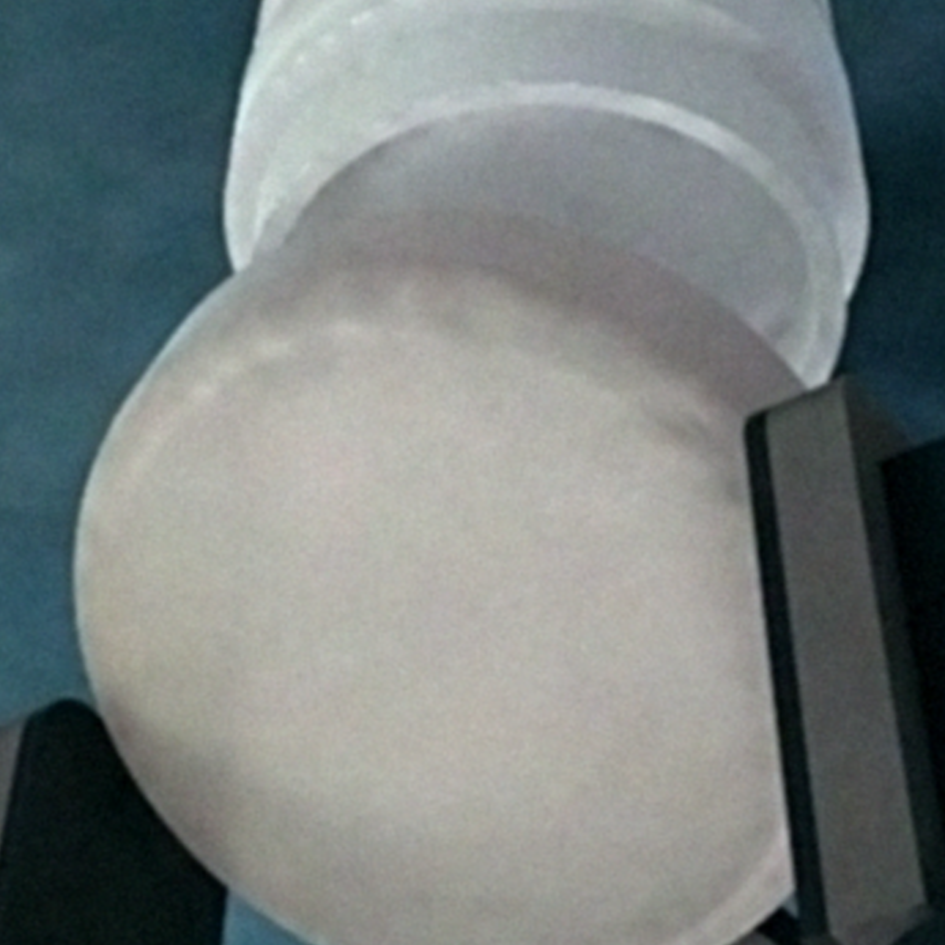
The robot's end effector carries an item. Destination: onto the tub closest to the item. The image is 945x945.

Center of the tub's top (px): (542, 318)
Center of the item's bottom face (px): (486, 571)
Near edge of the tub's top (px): (547, 82)
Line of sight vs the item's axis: 33 deg
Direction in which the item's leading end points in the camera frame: [0.28, -0.27, 0.92]
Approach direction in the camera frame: [0.07, -0.58, 0.81]
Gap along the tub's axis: 16.1 mm
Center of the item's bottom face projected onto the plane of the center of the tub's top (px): (490, 405)
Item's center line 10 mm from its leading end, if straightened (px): (483, 688)
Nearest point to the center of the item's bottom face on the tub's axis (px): (543, 482)
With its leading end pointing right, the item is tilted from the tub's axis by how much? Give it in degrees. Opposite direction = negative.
12
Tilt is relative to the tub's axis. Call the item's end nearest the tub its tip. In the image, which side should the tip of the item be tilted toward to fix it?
Left
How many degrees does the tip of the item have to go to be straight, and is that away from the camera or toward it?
19°, toward the camera
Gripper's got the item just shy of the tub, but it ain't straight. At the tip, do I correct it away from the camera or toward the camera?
Toward
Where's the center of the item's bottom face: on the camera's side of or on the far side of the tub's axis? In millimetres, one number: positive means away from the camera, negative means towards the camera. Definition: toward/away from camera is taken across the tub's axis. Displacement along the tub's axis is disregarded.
9.2
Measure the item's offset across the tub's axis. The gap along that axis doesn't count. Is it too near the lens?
No
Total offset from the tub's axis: 10.0 mm
